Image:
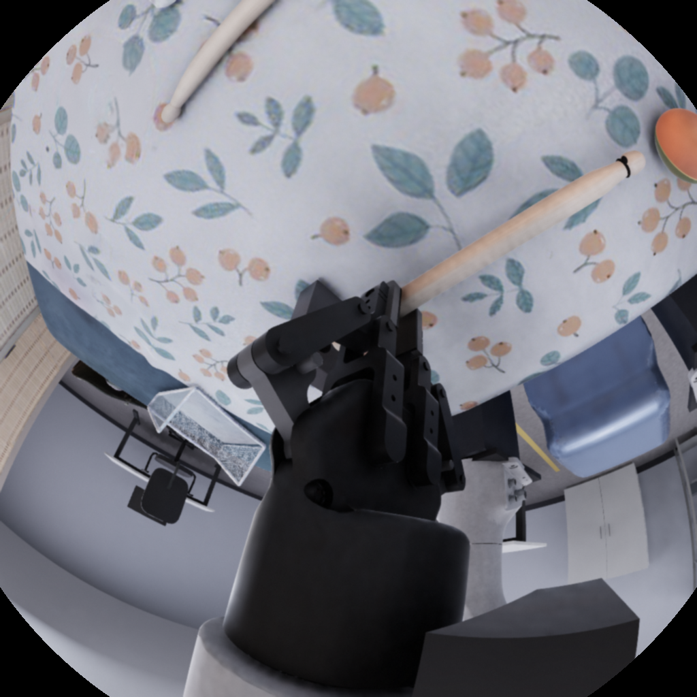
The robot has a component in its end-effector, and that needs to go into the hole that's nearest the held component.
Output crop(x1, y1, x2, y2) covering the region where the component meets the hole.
crop(280, 290, 380, 390)
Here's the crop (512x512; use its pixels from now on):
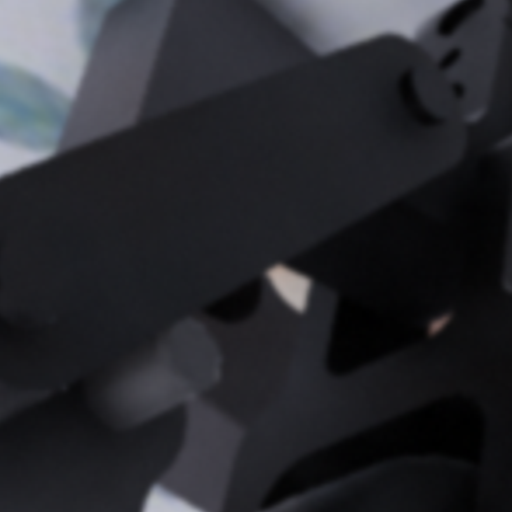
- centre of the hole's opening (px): [217, 264]
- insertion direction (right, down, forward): [-0.73, 0.36, 0.59]
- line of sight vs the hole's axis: 50°
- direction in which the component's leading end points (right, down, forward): [-0.74, 0.45, 0.49]
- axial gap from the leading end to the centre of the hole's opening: 13.2 mm
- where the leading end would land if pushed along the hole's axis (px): [219, 311]
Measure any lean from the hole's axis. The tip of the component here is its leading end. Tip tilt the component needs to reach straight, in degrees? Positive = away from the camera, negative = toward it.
+6°
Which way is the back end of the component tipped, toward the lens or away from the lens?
Away from the lens
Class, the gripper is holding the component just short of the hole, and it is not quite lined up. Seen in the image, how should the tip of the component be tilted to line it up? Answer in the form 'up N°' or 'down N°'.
up 4°
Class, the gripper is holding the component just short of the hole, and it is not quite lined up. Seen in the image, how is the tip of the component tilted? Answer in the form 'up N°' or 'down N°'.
down 4°
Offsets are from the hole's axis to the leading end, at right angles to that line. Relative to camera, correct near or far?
Far
